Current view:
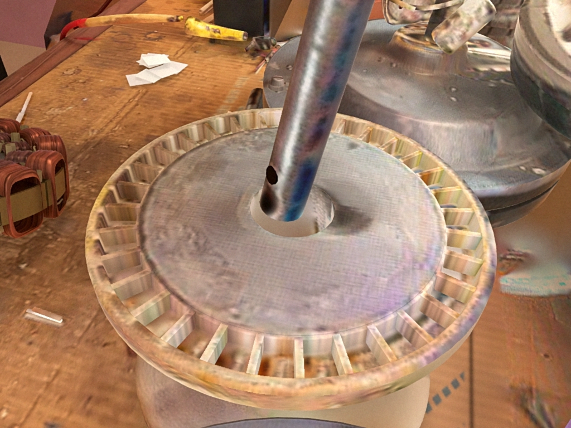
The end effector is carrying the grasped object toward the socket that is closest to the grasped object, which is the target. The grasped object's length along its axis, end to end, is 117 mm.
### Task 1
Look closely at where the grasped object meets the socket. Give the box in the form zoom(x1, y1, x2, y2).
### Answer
zoom(130, 20, 410, 300)
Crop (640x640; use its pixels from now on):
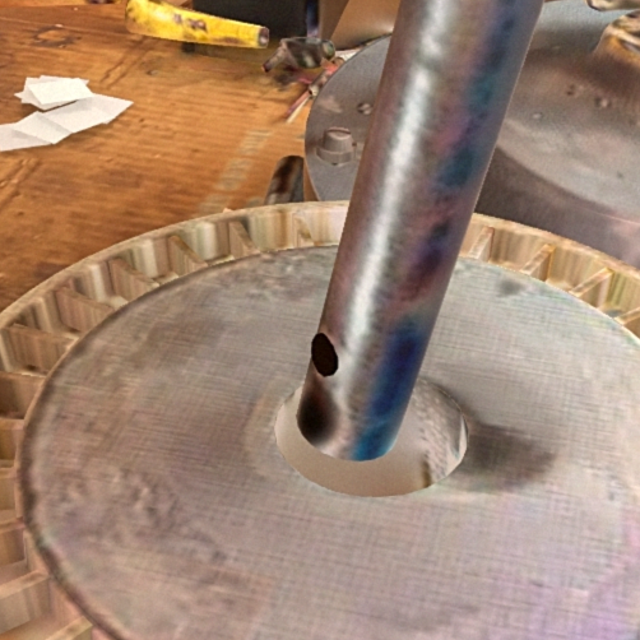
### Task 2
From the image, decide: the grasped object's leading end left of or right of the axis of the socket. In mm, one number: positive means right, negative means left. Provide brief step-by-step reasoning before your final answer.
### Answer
Leading end at (346, 426), socket at (371, 428)
Gap along the axis ≈ 4.2 mm
Pushed straight in, it lands at (345, 449)
Its miss has a component of 25.2 px left
Scale that way ≈ 7.18 px/mm
Offset = 25.2 / 7.18 = 3.5 mm
Answer: -3.5
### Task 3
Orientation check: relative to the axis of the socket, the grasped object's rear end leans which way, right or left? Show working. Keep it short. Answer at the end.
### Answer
Leading end at (346, 426)
50 mm back along its center line: (448, 80)
If it were straight, that would be at (361, 69)
The difference has a component of 87.8 px right
At about 9.5 px/mm, that's 87.8 / 9.5 = 9.2 mm
Its rear end leans asin(9.2 / 50) = 11° that way, so its leading end points left
Answer: Right
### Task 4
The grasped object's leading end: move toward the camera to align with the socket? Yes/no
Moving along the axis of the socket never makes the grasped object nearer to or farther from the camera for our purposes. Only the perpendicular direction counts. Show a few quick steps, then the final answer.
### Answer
Leading end at (346, 426), socket at (371, 428)
Gap along the axis ≈ 4.2 mm
Pushed straight in, it lands at (345, 449)
Its miss has a component of 22.3 px toward the camera
Scale that way ≈ 4.8 px/mm
Offset = 22.3 / 4.8 = 4.6 mm
Answer: No
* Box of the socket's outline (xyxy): [274, 368, 469, 497]
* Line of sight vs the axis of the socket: 49°
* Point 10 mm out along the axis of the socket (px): (375, 373)
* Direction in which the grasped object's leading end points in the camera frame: [-0.22, 0.72, 0.66]
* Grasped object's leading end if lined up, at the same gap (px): (373, 405)
